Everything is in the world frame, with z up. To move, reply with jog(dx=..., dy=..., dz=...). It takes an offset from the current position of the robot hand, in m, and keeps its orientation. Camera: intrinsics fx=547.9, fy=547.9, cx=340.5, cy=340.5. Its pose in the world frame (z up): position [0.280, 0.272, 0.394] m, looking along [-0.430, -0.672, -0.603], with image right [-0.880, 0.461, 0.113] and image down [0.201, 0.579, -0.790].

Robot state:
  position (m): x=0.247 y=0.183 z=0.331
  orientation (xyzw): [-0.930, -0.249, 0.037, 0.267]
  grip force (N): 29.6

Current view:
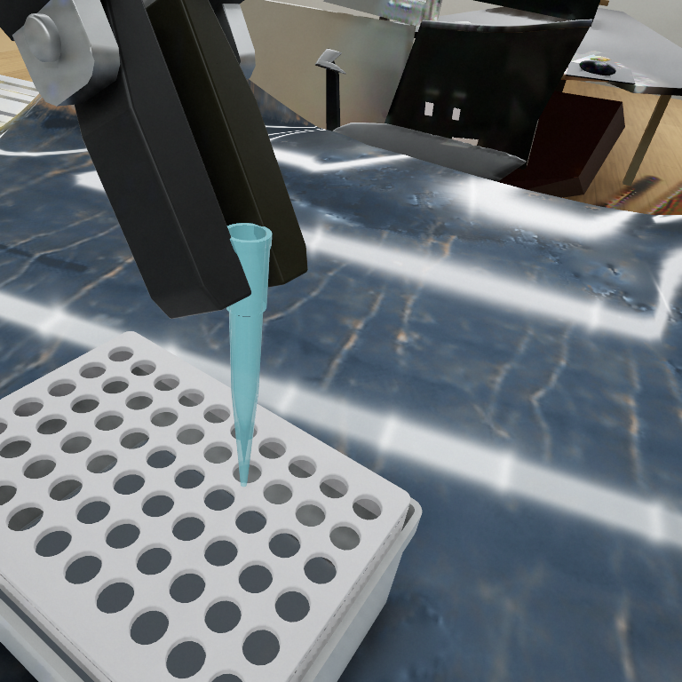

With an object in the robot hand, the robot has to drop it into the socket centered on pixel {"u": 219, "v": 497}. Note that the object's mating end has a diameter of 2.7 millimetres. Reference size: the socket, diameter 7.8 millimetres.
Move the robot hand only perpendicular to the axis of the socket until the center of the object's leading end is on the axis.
jog(dx=0.007, dy=0.000, dz=0.000)
